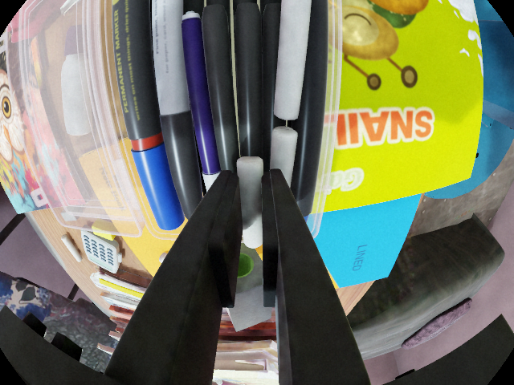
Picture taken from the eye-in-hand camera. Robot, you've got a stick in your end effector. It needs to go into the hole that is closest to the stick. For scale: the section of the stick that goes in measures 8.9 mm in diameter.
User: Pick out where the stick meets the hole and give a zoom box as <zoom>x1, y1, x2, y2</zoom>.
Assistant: <zoom>200, 180, 360, 340</zoom>
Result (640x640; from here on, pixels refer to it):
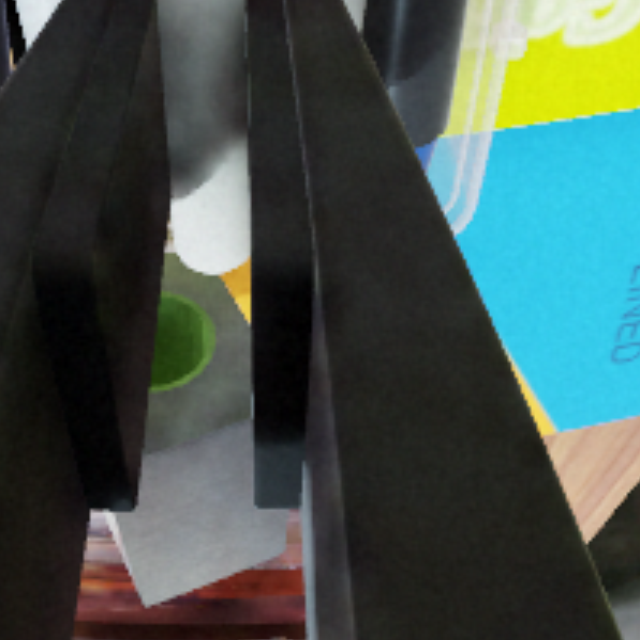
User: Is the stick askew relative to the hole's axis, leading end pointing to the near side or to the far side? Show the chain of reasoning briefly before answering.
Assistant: If it were straight, the stick would be seen about 43° from end-on
It's seen about 50° from end-on
Its rear end leans 50 - 43 = 7° to the far side, so its leading end points to the near side
So: Near side
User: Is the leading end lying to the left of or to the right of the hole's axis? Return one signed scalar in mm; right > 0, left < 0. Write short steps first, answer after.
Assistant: Leading end at (215, 252), hole at (151, 339)
Gap along the axis ≈ 15.1 mm
Pushed straight in, it lands at (219, 337)
Its miss has a component of 67.8 px right
Scale that way ≈ 8.48 px/mm
Offset = 67.8 / 8.48 = 8.0 mm
So: 8.0
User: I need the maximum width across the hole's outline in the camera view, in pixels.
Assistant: 115
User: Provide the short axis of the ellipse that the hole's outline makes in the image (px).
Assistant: 90
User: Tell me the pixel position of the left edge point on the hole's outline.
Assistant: (93, 343)
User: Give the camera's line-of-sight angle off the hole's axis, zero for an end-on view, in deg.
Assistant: 37
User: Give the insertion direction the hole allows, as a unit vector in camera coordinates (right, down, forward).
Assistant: [0.02, 0.84, 0.55]
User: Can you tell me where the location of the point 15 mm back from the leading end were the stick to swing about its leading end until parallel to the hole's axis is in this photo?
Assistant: (210, 143)
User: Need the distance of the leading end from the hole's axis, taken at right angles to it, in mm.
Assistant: 8.0
